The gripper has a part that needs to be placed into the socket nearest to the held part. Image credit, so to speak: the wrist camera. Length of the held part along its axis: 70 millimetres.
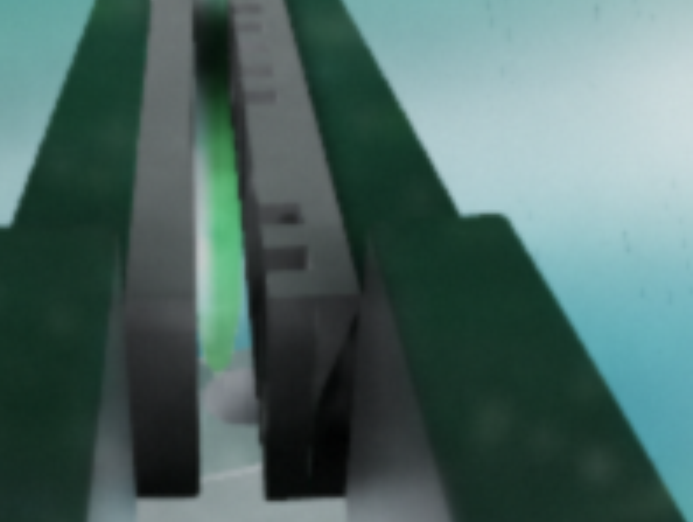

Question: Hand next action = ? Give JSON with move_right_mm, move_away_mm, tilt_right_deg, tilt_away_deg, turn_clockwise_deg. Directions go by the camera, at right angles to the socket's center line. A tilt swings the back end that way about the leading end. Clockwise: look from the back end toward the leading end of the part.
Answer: {"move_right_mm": 3.0, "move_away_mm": -1.6, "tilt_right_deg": -1, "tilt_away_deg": 0, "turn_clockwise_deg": 0}
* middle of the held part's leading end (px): x=218, y=380
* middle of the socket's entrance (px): x=248, y=396
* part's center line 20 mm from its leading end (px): x=216, y=212
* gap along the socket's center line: 0.9 mm
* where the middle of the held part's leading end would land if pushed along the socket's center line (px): x=218, y=387
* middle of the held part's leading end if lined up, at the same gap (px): x=248, y=389
